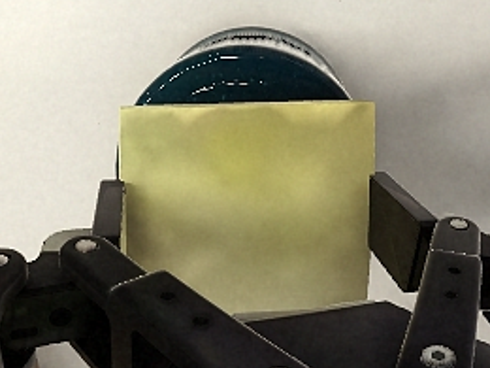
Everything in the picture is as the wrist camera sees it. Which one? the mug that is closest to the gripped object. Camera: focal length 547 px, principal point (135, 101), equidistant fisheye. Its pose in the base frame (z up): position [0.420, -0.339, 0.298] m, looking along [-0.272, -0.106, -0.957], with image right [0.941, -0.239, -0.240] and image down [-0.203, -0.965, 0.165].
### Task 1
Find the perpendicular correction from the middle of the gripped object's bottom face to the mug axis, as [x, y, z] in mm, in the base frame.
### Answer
[-0.7, 6.5, 0.0]
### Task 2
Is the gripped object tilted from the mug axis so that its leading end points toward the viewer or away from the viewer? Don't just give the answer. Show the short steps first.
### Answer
Leading end at (243, 228)
10 mm back along its center line: (248, 234)
If it were straight, that would be at (241, 240)
The difference has a component of 6.6 px toward the viewer
At about 3.11 px/mm, that's 6.6 / 3.11 = 2.1 mm
Its tail end leans asin(2.1 / 10) = 12° that way, so its leading end points away from the viewer
So: Away
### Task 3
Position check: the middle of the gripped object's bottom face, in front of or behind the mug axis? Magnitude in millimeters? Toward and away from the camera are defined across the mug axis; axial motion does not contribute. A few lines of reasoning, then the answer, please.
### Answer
Leading end at (243, 228), mug at (242, 181)
Gap along the axis ≈ 28.6 mm
Pushed straight on, it lands at (247, 197)
Its miss has a component of 15.5 px away from the viewer
Scale that way ≈ 2.64 px/mm
Offset = 15.5 / 2.64 = 5.9 mm
So: Behind, 5.9 mm
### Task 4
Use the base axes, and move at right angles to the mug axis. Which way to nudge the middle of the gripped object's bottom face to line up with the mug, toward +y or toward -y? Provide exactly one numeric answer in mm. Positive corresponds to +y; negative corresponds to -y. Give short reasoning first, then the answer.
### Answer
Move to the right ≈ -2.8 mm, along [0.94, -0.34, 0.00]
Move away from the viewer ≈ -5.9 mm, along [-0.34, -0.94, 0.00]
y: -2.8 × -0.34 + -5.9 × -0.94 = 6.5 mm
So: +6.5
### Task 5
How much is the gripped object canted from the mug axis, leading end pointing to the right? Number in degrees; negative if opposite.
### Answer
-11
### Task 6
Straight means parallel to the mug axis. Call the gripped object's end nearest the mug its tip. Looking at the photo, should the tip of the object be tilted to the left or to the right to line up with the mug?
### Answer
To the right.
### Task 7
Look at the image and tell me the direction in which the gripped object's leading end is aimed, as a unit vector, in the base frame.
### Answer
[-0.25, -0.13, -0.96]
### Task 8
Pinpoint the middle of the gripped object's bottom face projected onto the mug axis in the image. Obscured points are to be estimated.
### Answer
(237, 209)
